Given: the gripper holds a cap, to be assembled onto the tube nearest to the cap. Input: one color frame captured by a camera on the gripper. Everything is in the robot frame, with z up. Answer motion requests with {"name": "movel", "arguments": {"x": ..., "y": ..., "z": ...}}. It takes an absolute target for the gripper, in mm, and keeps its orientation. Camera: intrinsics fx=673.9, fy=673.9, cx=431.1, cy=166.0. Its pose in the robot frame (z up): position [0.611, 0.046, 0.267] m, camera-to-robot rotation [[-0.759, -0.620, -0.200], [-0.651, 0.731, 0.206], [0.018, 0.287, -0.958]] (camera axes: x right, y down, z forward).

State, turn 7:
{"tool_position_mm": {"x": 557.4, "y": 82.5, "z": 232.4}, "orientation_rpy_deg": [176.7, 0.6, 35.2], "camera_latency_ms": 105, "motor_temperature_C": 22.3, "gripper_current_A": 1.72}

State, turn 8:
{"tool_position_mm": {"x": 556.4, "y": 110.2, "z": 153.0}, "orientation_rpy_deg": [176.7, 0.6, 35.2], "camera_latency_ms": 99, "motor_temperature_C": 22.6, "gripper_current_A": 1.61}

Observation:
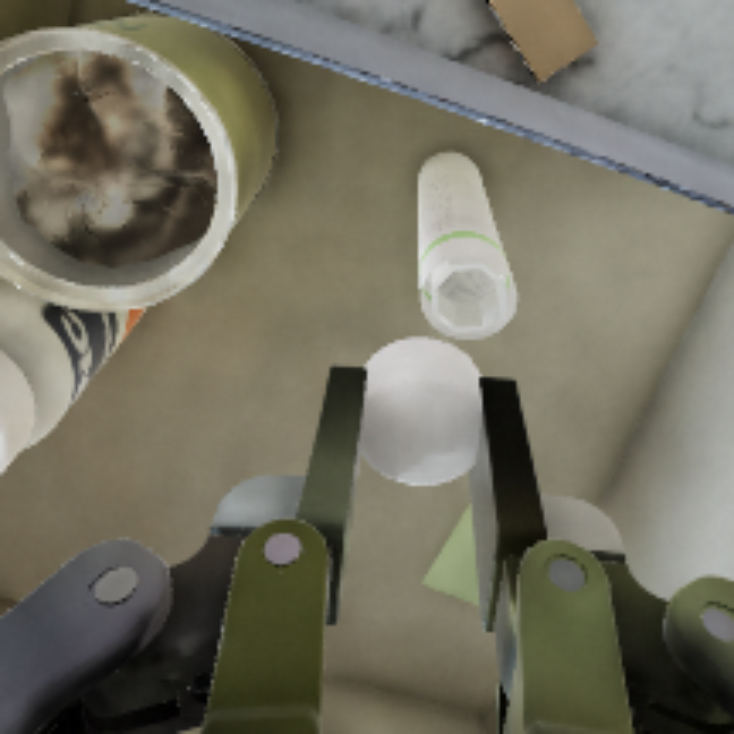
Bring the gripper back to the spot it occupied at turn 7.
{"name": "movel", "arguments": {"x": 557.4, "y": 82.5, "z": 232.4}}
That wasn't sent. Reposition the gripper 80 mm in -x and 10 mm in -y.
{"name": "movel", "arguments": {"x": 476.4, "y": 100.2, "z": 153.0}}
